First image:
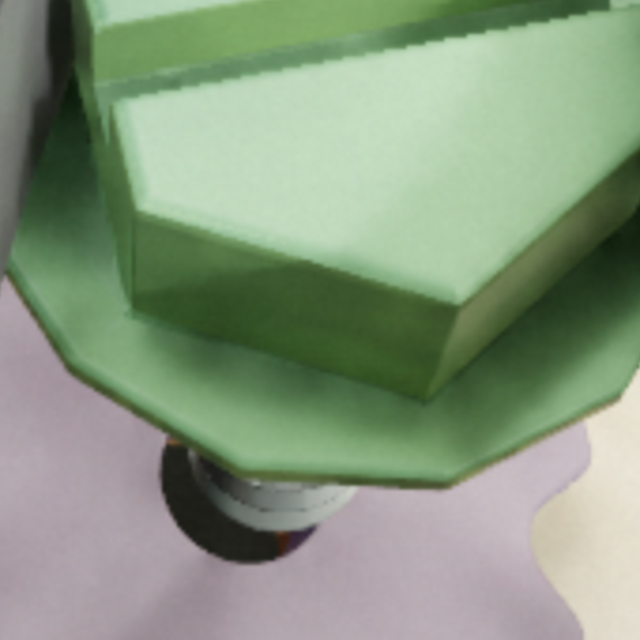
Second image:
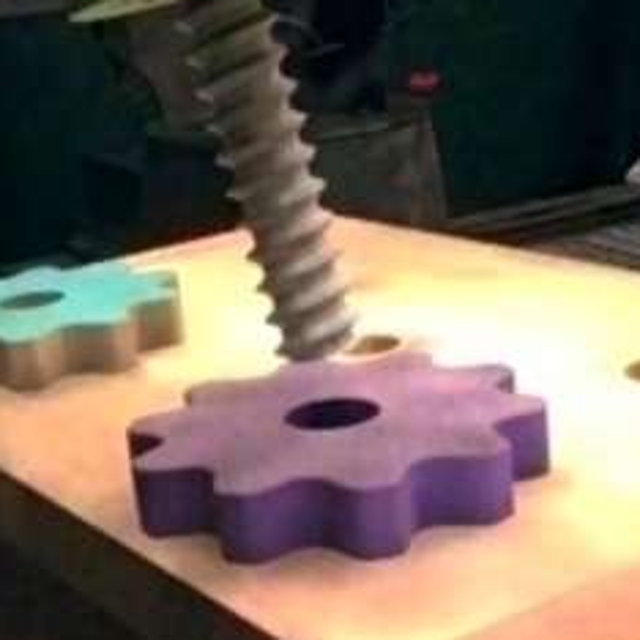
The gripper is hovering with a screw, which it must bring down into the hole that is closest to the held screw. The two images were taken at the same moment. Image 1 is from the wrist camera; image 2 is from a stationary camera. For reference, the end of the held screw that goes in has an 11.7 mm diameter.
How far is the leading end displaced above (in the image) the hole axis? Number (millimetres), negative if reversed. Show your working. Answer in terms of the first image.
Leading end at (269, 452), hole at (244, 477)
Gap along the axis ≈ 7.9 mm
Pushed straight in, it lands at (238, 483)
Its miss has a component of 6.2 px down in the image
Scale that way ≈ 14.01 px/mm
Offset = 6.2 / 14.01 = 0.4 mm
Final answer: -0.4

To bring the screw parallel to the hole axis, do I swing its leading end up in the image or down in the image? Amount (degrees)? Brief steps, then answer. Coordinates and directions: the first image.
Leading end at (269, 452)
50 mm back along its center line: (342, 99)
If it were straight, that would be at (559, 158)
The difference has a component of 51.1 px up in the image
At about 19.61 px/mm, that's 51.1 / 19.61 = 2.6 mm
Its rear end leans asin(2.6 / 50) = 3° that way, so its leading end points down in the image
Final answer: 3 degrees up

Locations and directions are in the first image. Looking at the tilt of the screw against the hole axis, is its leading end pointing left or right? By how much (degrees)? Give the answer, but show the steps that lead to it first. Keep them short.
Leading end at (269, 452)
50 mm back along its center line: (342, 99)
If it were straight, that would be at (559, 158)
The difference has a component of 206.6 px left
At about 20.48 px/mm, that's 206.6 / 20.48 = 10.1 mm
Its rear end leans asin(10.1 / 50) = 12° that way, so its leading end points right
Final answer: 12 degrees right
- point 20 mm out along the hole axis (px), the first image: (328, 392)
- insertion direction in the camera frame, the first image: [-0.20, 0.40, 0.89]
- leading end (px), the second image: (321, 353)
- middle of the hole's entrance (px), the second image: (331, 412)
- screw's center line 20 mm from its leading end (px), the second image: (274, 195)
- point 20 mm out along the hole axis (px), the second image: (315, 256)
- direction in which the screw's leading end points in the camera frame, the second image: [0.28, 0.93, 0.24]
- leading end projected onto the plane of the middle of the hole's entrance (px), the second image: (327, 414)

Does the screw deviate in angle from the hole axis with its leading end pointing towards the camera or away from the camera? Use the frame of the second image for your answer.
towards

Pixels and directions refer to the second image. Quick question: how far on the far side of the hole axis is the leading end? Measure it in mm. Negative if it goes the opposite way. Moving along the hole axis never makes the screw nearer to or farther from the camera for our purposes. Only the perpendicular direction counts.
-0.3
